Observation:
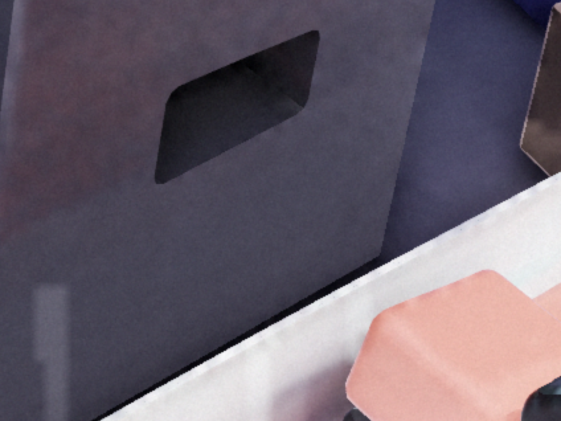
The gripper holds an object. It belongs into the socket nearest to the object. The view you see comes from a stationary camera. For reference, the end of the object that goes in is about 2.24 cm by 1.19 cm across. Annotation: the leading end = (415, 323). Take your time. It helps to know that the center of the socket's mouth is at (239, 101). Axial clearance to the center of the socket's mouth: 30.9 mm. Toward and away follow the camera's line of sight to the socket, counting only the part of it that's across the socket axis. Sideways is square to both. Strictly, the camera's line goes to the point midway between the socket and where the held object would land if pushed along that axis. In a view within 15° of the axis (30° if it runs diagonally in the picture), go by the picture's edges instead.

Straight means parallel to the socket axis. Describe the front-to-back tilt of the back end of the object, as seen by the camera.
Leaning away from the camera

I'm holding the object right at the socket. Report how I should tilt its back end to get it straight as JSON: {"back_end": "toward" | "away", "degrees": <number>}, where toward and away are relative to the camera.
{"back_end": "toward", "degrees": 4}

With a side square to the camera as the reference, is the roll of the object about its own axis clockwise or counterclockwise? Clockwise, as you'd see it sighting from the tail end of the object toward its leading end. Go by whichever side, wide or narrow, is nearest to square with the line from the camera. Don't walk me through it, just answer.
counterclockwise

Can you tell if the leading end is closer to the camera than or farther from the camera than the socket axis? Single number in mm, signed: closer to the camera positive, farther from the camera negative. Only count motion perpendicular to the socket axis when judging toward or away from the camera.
-4.4

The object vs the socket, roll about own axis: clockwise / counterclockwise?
clockwise

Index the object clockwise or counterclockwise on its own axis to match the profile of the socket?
counterclockwise

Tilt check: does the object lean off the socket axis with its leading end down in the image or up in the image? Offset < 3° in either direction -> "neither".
neither

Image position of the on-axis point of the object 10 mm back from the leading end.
(486, 378)

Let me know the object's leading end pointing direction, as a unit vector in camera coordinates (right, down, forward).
[-0.74, -0.52, 0.42]

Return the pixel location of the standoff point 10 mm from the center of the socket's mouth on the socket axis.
(303, 149)

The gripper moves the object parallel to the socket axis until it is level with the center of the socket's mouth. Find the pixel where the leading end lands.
(213, 169)

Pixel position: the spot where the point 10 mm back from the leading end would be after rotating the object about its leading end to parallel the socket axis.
(485, 375)
